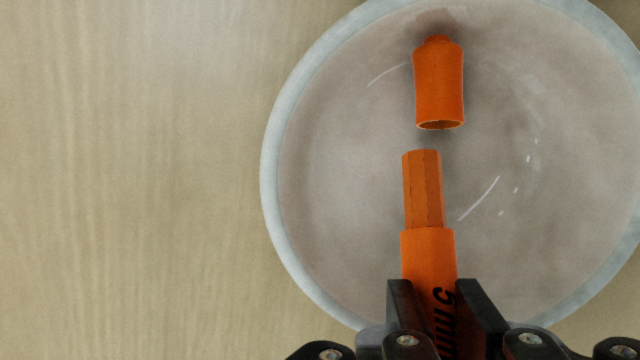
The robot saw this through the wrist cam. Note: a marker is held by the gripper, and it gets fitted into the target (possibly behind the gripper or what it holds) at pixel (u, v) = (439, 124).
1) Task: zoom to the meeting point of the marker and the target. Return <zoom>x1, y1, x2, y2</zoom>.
<zoom>260, 30, 510, 280</zoom>
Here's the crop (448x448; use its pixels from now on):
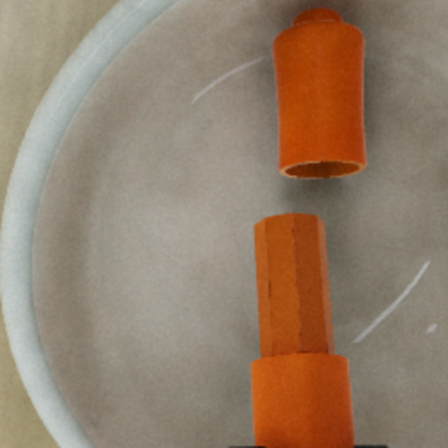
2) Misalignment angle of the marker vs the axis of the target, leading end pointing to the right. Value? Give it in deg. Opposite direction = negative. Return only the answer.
-2
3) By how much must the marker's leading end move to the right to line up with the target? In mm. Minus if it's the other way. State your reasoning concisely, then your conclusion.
Leading end at (288, 224), target at (322, 169)
Gap along the axis ≈ 12.6 mm
Pushed straight in, it lands at (286, 160)
Its miss has a component of 34.9 px to the left
Scale that way ≈ 5.13 px/mm
Offset = 34.9 / 5.13 = 6.8 mm
Answer: 6.8
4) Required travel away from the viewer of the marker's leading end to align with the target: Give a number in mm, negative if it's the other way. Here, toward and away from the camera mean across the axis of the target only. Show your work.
Leading end at (288, 224), target at (322, 169)
Gap along the axis ≈ 12.6 mm
Pushed straight in, it lands at (286, 160)
Its miss has a component of 11.1 px toward the viewer
Scale that way ≈ 1.08 px/mm
Offset = 11.1 / 1.08 = 10.3 mm
Answer: 10.3
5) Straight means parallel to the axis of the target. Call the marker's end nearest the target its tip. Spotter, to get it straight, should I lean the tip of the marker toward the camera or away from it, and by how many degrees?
Toward the camera, 10°
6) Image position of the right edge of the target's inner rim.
(360, 167)
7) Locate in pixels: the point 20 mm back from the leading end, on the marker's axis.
(295, 325)
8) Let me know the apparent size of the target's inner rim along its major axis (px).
75
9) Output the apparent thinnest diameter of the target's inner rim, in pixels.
15
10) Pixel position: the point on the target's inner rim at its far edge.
(321, 177)
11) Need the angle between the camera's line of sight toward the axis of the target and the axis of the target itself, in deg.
78
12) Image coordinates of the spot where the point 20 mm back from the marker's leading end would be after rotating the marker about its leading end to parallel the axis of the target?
(291, 328)
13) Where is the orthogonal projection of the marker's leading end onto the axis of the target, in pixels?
(324, 231)
